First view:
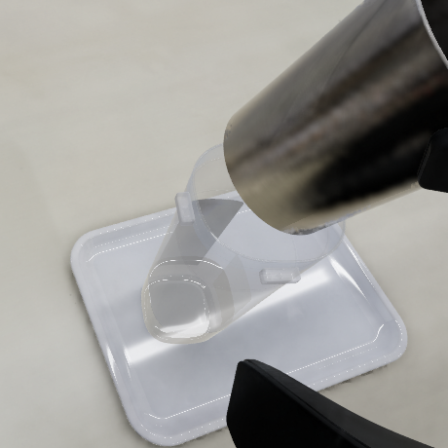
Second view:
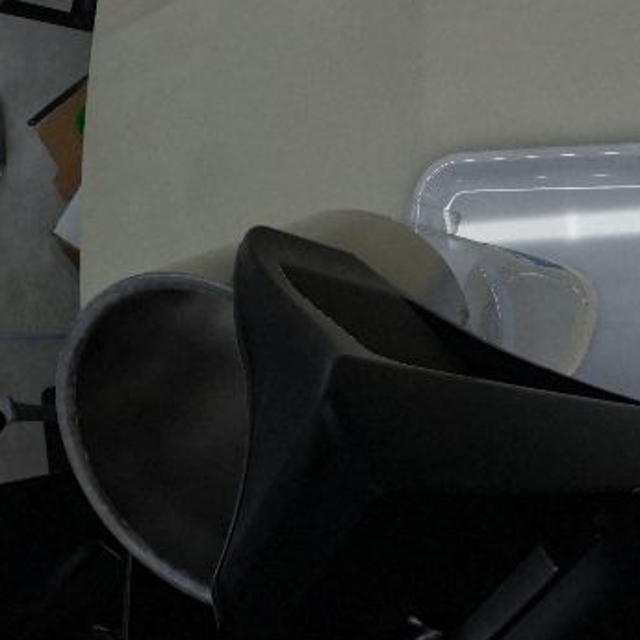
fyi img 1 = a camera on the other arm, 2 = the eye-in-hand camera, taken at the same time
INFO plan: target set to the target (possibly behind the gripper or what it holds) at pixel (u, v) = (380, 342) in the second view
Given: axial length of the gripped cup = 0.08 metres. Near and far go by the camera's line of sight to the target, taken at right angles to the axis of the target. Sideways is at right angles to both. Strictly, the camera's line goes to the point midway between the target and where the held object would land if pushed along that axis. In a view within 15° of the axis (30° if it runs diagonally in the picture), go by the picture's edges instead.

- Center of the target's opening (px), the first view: (266, 198)
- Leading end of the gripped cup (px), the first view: (282, 167)
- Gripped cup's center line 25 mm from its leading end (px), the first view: (329, 138)
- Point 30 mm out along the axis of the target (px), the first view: (298, 159)
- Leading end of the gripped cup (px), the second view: (350, 330)
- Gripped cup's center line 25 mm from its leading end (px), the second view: (316, 361)
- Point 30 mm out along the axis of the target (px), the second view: (322, 350)
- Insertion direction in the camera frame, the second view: [0.50, 0.03, 0.87]
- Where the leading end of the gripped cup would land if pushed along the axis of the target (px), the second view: (384, 327)
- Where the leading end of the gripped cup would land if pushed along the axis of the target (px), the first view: (264, 190)

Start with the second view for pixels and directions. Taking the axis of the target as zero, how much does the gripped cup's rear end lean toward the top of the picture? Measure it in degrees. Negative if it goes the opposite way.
-16

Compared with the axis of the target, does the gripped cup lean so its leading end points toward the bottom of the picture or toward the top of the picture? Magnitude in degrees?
Up, 16 deg

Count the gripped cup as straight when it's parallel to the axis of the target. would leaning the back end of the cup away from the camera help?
yes

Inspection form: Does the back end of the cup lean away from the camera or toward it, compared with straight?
The back end leans 12° toward the camera.

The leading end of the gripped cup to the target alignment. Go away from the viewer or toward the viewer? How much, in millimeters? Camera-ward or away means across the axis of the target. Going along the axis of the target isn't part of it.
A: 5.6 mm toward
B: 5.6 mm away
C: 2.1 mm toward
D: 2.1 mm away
D
